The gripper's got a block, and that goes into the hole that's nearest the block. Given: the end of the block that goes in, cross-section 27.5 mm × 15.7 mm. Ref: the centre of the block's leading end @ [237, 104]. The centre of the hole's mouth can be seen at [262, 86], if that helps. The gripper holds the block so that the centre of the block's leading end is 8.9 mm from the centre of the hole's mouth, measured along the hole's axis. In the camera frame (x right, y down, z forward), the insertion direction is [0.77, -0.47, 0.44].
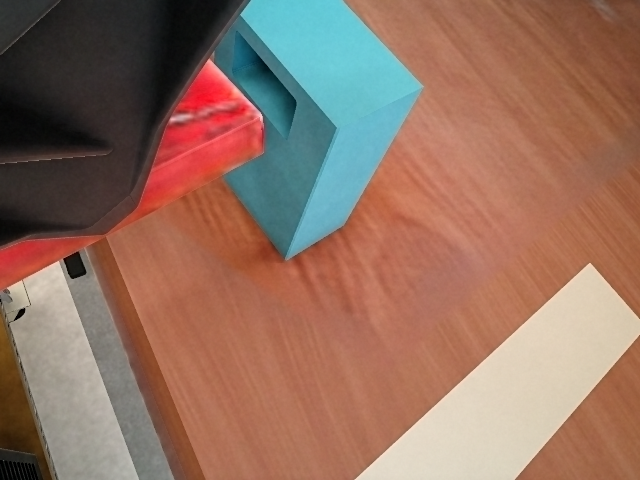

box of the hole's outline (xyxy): [231, 28, 297, 141]
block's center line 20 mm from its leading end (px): [172, 134]
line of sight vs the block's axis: 69°
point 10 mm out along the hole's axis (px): [232, 99]
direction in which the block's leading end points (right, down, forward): [0.78, -0.50, 0.37]
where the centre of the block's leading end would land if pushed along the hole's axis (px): [263, 93]
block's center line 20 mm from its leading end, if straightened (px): [172, 131]

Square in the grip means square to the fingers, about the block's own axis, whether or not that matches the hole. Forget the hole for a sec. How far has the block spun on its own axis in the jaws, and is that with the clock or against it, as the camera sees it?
11 degrees against the clock

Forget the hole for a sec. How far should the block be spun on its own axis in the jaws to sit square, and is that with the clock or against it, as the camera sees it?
11 degrees with the clock

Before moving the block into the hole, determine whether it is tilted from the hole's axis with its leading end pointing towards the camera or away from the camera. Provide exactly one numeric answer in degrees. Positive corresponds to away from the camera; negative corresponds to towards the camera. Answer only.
-3

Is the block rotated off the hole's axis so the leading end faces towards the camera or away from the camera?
towards

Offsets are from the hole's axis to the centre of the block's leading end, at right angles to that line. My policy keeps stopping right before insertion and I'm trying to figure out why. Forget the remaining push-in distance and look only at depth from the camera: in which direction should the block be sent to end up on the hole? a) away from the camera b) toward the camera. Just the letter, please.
b

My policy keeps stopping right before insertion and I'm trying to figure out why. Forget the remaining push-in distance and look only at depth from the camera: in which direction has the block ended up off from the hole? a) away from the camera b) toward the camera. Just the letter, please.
a

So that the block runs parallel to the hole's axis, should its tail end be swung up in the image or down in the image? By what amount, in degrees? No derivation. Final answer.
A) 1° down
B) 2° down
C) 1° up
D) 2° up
D

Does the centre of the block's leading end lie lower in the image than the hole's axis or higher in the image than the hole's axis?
lower

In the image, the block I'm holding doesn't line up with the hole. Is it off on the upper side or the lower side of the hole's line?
lower

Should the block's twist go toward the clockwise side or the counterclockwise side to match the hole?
clockwise

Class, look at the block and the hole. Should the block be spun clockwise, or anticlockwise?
clockwise
